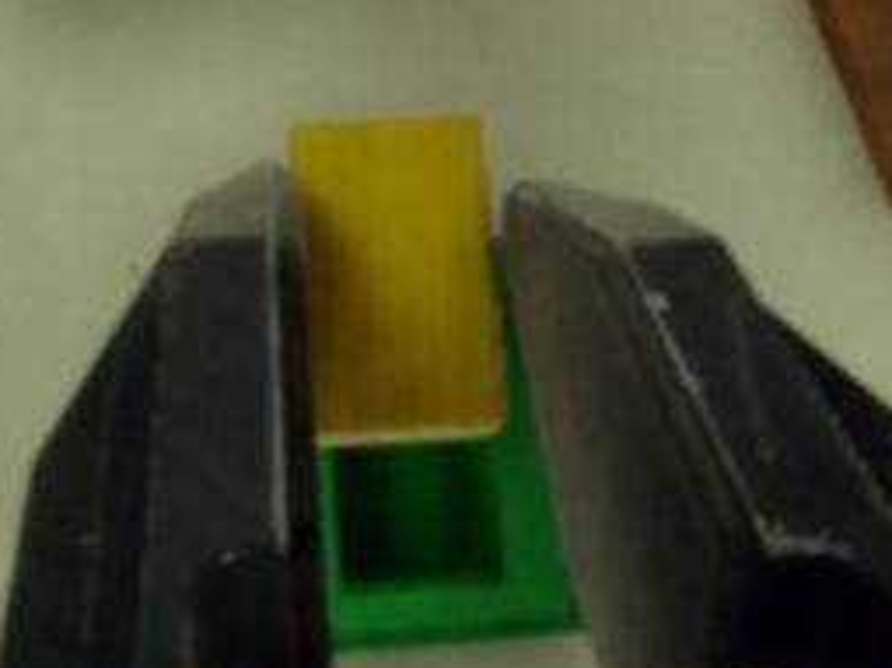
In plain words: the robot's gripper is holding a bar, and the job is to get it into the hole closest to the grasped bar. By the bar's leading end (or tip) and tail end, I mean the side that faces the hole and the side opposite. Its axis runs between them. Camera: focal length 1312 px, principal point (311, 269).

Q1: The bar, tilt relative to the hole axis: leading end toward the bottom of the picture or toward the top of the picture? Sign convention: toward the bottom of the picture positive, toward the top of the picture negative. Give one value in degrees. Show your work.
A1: Leading end at (388, 296)
10 mm back along its center line: (394, 279)
If it were straight, that would be at (404, 280)
The difference has a component of 1.4 px toward the top of the picture
At about 11.87 px/mm, that's 1.4 / 11.87 = 0.1 mm
Its tail end leans asin(0.1 / 10) = 1° that way, so its leading end points toward the bottom of the picture
Final answer: 1

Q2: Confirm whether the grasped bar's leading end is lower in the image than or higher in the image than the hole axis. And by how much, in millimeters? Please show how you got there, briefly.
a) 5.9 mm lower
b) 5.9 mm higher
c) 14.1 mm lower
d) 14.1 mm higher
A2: Leading end at (388, 296), hole at (412, 457)
Gap along the axis ≈ 21.0 mm
Pushed straight in, it lands at (361, 323)
Its miss has a component of 133.3 px toward the top of the picture
Scale that way ≈ 9.47 px/mm
Offset = 133.3 / 9.47 = 14.1 mm
Final answer: d

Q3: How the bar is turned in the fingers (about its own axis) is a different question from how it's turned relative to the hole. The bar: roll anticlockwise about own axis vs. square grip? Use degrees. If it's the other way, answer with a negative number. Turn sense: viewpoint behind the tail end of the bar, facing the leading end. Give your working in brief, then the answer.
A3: Across its leading end, its midline runs from (300, 301) to (476, 292)
Square in the fingers, that would run from (300, 301) to (476, 291)
So it's rolled about 0°
Final answer: 0

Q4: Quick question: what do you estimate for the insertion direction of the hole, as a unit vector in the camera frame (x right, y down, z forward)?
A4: [-0.08, 0.16, 0.98]

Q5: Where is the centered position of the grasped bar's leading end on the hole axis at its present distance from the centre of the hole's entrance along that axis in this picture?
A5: (448, 453)
